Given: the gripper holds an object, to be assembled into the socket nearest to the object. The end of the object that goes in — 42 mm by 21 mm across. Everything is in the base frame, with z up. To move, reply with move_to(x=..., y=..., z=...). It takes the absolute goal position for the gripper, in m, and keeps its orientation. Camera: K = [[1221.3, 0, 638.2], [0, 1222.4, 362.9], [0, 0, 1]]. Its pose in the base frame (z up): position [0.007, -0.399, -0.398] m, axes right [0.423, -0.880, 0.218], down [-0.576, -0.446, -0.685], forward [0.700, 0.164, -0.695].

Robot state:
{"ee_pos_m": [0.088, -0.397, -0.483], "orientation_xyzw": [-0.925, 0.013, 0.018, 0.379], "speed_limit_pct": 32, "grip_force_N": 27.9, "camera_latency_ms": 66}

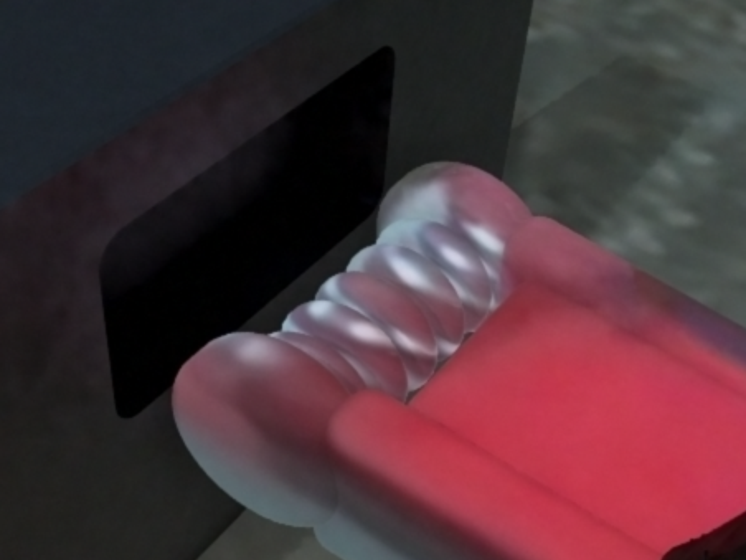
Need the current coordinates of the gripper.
[0.088, -0.397, -0.483]

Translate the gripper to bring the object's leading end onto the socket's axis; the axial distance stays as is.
move_to(x=0.087, y=-0.397, z=-0.475)
